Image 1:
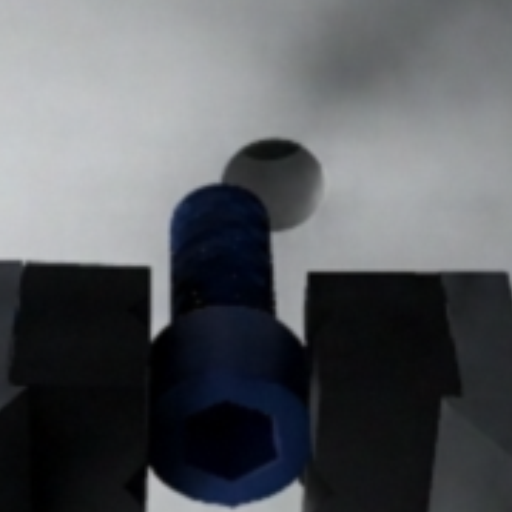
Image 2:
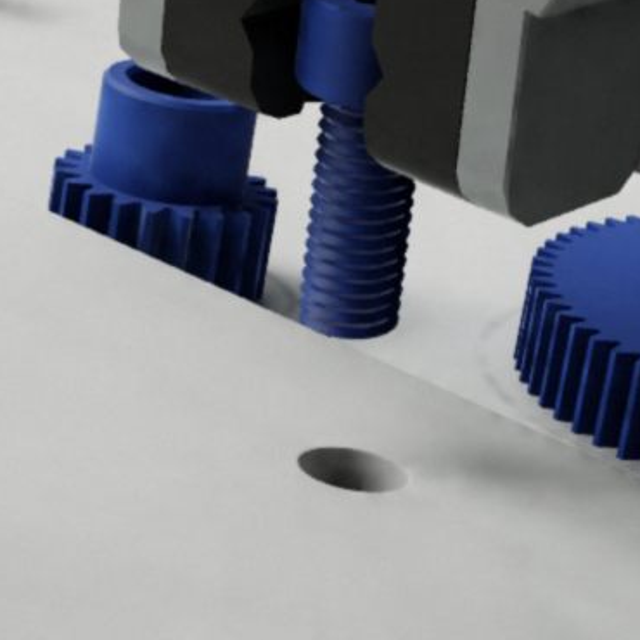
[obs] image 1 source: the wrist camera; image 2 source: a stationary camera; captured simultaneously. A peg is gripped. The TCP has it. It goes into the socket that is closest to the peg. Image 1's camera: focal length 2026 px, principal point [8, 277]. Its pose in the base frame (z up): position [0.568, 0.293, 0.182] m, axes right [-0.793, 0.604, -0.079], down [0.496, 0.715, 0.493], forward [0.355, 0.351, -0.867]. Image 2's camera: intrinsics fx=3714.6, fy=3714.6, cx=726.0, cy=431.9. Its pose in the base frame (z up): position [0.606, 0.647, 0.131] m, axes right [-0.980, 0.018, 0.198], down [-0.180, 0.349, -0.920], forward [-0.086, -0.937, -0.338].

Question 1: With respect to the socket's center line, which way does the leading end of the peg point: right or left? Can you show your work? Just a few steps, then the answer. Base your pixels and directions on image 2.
Leading end at [347, 318]
20 mm back along its center line: [375, 89]
If it were straight, that would be at [389, 84]
The difference has a component of 12.7 px left
At about 12.66 px/mm, that's 12.7 / 12.66 = 1.0 mm
Its back end leans asin(1.0 / 20) = 3° that way, so its leading end points right
Final answer: right

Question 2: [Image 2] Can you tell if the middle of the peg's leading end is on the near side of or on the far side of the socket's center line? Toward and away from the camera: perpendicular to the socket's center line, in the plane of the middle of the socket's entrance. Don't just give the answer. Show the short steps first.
Image 2: leading end at [347, 318], socket at [354, 468]
Image 1: leading end at [219, 221], socket at [273, 186]
Let g be the gap along the axis, d the offset away from image 2's camera, and s the offset to the right in image 2
s ≈ -2.6 mm
In image 2 it looks 11.9 mm out along the axis: 0.93 g + 0.37 d = 11.9
In image 1 it looks 2.6 mm out along the axis: 0.45 g - 0.77 d - 0.46 s = 2.6
Solving: g = 11.0 mm, d = 4.6 mm
Final answer: far side

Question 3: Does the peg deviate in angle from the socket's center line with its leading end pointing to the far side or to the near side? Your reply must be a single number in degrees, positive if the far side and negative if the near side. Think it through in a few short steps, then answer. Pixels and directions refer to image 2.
Leading end at [347, 318]
20 mm back along its center line: [375, 89]
If it were straight, that would be at [389, 84]
The difference has a component of 6.2 px to the near side
At about 3.4 px/mm, that's 6.2 / 3.4 = 1.8 mm
Its back end leans asin(1.8 / 20) = 5° that way, so its leading end points to the far side
Final answer: 5
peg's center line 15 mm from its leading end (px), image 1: [223, 329]
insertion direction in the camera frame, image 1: [0.08, -0.49, 0.87]
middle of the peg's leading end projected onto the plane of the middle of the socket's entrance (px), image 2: [326, 442]
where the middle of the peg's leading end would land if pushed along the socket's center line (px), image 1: [217, 162]

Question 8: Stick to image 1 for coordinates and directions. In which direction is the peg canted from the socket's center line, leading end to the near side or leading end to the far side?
near side
